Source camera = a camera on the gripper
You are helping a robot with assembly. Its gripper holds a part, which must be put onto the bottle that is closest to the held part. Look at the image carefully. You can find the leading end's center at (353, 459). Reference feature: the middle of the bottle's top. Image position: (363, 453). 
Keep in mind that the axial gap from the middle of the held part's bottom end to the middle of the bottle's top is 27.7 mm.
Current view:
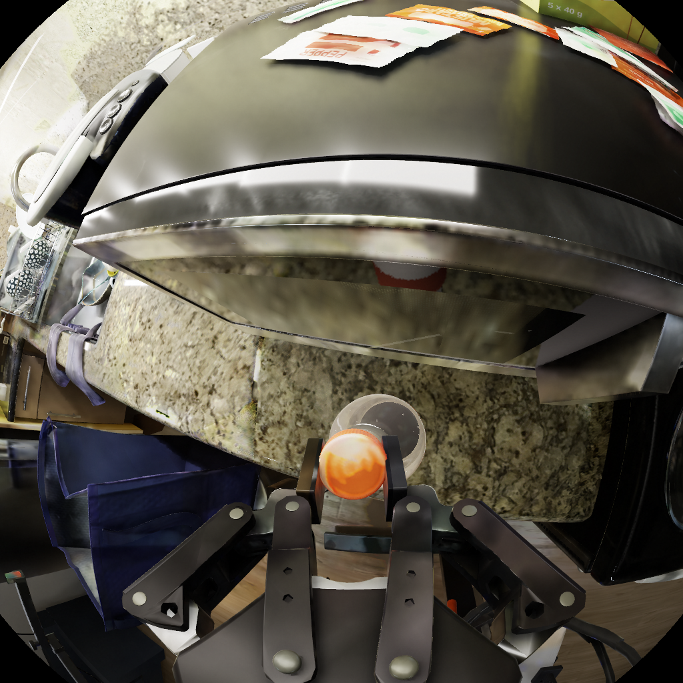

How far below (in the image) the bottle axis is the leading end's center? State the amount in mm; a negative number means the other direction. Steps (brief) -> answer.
Leading end at (353, 459), bottle at (363, 453)
Gap along the axis ≈ 27.7 mm
Pushed straight on, it lands at (363, 451)
Its miss has a component of 1.5 px toward the top of the picture
Scale that way ≈ 1.77 px/mm
Offset = 1.5 / 1.77 = 0.8 mm
Answer: -0.8

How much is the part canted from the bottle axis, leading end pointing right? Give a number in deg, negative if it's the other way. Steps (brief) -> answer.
Leading end at (353, 459)
10 mm back along its center line: (353, 464)
If it were straight, that would be at (348, 463)
The difference has a component of 4.5 px right
At about 2.3 px/mm, that's 4.5 / 2.3 = 2.0 mm
Its tail end leans asin(2.0 / 10) = 12° that way, so its leading end points left
Answer: -12

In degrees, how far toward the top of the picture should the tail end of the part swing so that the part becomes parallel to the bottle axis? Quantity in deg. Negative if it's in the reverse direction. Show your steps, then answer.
Leading end at (353, 459)
10 mm back along its center line: (353, 464)
If it were straight, that would be at (348, 463)
The difference has a component of 0.7 px toward the bottom of the picture
At about 2.25 px/mm, that's 0.7 / 2.25 = 0.3 mm
Its tail end leans asin(0.3 / 10) = 2° that way, so its leading end points toward the top of the picture
Answer: 2
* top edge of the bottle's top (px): (363, 423)
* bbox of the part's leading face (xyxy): [321, 428, 385, 489]
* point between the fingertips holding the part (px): (354, 449)
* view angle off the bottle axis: 13 degrees
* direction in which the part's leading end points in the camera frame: [0.05, 0.20, 0.98]
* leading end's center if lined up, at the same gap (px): (353, 461)
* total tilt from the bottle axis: 11 degrees
